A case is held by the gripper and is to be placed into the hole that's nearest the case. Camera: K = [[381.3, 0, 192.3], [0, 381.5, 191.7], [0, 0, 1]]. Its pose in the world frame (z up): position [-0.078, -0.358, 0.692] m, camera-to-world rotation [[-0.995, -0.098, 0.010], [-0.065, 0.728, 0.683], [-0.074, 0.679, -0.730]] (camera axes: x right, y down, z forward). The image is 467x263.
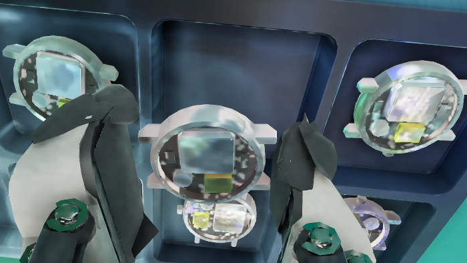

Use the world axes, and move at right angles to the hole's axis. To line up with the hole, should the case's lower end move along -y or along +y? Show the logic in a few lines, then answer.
Move right ≈ 8.4 mm, along [-1.00, -0.09, 0.00]
Move to the far side ≈ 0.0 mm, along [-0.09, 1.00, 0.00]
y: 8.4 × -0.09 + 0.0 × 1.0 = -0.8 mm
So: -y

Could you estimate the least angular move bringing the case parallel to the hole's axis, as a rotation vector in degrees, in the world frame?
[4, 0, 0]

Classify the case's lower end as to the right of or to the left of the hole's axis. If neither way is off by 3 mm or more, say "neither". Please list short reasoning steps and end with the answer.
Leading end at [208, 147], hole at [233, 111]
Gap along the axis ≈ 23.6 mm
Pushed straight in, it lands at [210, 111]
Its miss has a component of 22.1 px left
Scale that way ≈ 2.62 px/mm
Offset = 22.1 / 2.62 = 8.4 mm
So: left

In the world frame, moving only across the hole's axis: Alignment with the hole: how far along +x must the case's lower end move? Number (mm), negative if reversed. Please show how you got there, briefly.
Move right ≈ 8.4 mm, along [-1.00, -0.09, 0.00]
Move to the far side ≈ 0.0 mm, along [-0.09, 1.00, 0.00]
x: 8.4 × -1.0 + 0.0 × -0.09 = -8.4 mm
So: -8.4

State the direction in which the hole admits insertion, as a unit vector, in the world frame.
[0.00, 0.00, -1.00]

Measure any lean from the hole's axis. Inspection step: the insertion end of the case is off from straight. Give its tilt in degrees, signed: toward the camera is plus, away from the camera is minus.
4°

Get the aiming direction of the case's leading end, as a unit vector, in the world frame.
[0.01, -0.06, -1.00]

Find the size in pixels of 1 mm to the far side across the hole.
2.3

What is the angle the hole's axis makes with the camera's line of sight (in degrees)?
31°

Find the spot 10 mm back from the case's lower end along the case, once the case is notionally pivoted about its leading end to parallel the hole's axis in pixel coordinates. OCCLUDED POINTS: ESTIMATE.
[206, 166]
